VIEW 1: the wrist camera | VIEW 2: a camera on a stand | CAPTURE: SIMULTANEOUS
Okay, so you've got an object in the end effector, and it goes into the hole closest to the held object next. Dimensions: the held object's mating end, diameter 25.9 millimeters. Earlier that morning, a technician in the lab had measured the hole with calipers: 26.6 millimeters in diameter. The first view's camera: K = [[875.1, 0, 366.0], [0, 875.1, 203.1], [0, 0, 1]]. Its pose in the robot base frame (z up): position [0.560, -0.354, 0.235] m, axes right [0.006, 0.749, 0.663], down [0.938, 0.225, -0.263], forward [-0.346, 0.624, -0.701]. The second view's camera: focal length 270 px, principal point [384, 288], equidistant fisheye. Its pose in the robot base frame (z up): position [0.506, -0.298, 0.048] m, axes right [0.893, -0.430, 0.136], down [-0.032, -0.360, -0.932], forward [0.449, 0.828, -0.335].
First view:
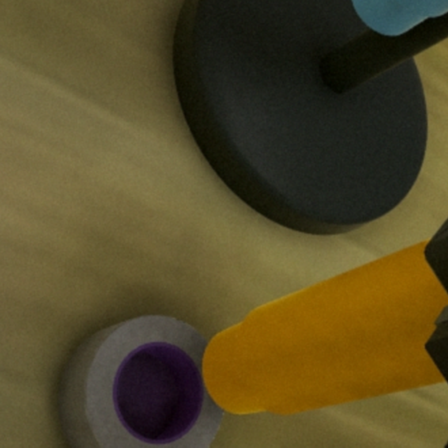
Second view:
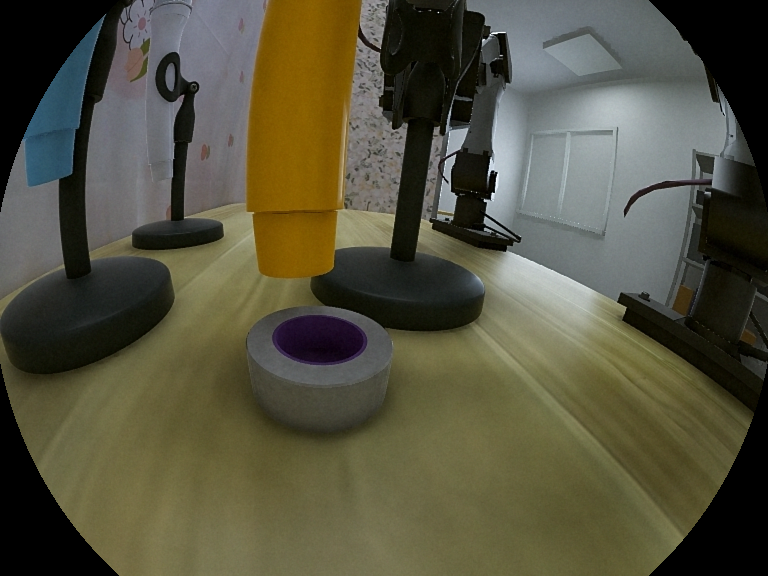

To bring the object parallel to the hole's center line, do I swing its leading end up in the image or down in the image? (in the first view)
up
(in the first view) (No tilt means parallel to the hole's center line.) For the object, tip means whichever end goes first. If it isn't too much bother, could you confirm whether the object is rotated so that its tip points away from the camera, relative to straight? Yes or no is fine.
No
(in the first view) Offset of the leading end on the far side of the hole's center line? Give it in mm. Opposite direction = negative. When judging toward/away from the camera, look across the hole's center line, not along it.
15.4
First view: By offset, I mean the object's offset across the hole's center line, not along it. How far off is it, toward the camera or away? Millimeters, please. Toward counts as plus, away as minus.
-15.4 mm
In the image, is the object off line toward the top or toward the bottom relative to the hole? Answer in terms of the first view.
Toward the top
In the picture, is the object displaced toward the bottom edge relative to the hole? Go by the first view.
No
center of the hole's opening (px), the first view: [159, 392]
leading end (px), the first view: [235, 371]
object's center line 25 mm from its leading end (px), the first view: [293, 353]
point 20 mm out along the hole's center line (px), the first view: [196, 384]
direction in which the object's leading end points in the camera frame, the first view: [-0.72, 0.31, 0.63]
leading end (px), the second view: [296, 268]
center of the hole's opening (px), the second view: [319, 336]
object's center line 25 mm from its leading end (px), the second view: [295, 189]
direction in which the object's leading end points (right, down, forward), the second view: [-0.04, 0.95, 0.30]
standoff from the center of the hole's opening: 16.7 mm
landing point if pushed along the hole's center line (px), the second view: [295, 315]
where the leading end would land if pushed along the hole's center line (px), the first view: [204, 378]
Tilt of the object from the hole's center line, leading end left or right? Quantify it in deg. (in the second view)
5 deg right
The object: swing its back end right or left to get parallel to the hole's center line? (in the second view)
right
